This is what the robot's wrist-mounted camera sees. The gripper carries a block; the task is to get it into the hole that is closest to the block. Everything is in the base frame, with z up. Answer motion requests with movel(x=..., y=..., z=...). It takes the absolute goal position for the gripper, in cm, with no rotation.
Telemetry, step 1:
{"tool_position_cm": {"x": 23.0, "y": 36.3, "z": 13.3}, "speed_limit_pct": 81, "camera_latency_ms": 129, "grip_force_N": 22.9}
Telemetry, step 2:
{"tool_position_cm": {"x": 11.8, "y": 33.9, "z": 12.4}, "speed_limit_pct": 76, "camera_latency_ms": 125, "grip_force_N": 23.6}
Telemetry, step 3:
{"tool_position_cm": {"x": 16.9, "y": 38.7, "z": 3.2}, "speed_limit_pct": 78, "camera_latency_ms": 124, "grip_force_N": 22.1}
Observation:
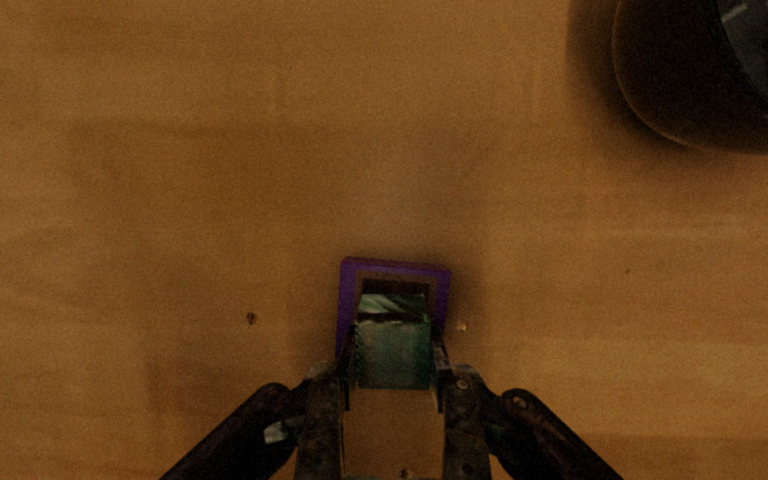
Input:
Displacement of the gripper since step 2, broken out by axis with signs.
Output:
{"x": 5.1, "y": 4.8, "z": -9.2}
